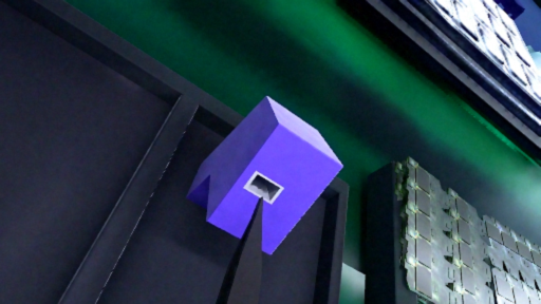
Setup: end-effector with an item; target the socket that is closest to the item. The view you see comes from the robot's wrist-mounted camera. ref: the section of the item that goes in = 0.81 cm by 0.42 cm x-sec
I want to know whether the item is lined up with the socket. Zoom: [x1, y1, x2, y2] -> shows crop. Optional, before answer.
[180, 120, 320, 260]
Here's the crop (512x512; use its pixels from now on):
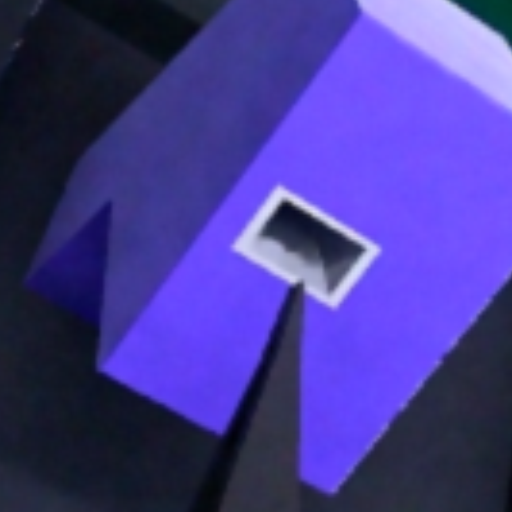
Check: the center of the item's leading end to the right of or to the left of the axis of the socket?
left
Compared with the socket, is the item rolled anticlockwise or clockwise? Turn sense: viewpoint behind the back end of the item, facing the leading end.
clockwise
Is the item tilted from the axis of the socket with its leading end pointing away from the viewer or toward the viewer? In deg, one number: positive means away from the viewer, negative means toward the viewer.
-2
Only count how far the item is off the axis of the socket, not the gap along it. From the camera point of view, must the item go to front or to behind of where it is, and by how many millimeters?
To behind, 4.0 mm
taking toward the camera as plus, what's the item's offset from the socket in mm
+4.0 mm
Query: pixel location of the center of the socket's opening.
[307, 248]
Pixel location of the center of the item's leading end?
[297, 286]
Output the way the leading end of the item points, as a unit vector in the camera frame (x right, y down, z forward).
[0.10, -0.42, 0.90]
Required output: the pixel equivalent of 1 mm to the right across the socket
9.5
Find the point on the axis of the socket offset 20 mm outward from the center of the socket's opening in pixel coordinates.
[327, 348]
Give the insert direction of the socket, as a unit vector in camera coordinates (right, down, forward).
[-0.11, -0.36, 0.93]
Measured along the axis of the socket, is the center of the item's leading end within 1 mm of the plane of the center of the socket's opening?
no
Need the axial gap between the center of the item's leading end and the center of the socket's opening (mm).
14.9
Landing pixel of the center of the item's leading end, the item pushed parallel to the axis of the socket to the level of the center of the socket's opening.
[284, 217]
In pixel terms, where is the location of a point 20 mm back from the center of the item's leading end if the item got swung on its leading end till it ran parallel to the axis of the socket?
[318, 407]
